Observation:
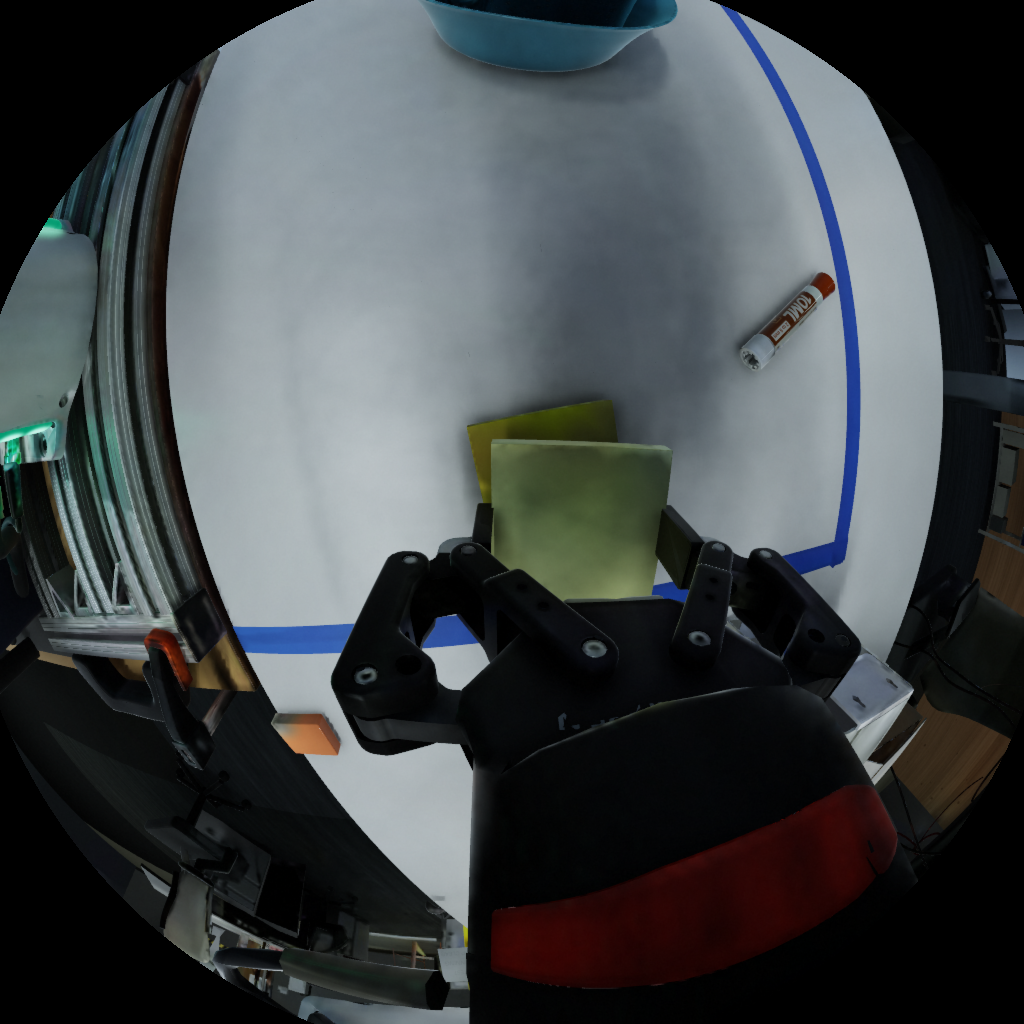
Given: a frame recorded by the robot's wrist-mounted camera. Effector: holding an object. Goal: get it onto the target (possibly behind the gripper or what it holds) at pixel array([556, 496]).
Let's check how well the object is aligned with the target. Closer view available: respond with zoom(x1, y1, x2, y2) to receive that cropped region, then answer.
zoom(370, 280, 730, 640)
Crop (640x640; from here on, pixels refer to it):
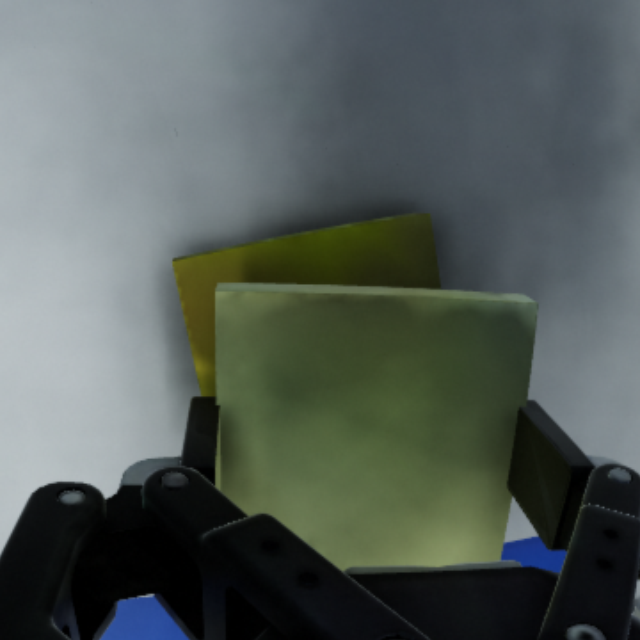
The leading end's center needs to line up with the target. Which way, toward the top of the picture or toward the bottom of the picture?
up
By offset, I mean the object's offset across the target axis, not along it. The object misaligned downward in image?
Yes
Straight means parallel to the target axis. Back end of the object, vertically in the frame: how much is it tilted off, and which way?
3°, down
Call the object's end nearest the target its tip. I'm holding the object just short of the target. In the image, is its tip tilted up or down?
Up
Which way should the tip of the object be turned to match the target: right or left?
Left
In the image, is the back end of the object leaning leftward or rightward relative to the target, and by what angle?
Leftward, 5°
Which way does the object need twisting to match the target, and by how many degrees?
Counterclockwise, 12°
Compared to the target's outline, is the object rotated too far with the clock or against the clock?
with
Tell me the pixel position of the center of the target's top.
(331, 385)
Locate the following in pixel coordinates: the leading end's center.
(369, 434)
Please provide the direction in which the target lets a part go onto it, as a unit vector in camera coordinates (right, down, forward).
[-0.10, -0.29, 0.95]
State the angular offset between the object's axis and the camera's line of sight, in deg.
24°
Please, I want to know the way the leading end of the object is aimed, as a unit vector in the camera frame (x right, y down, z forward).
[-0.01, -0.34, 0.94]
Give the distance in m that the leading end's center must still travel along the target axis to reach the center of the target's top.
0.0314 m
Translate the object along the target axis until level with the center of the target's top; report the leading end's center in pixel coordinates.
(341, 401)
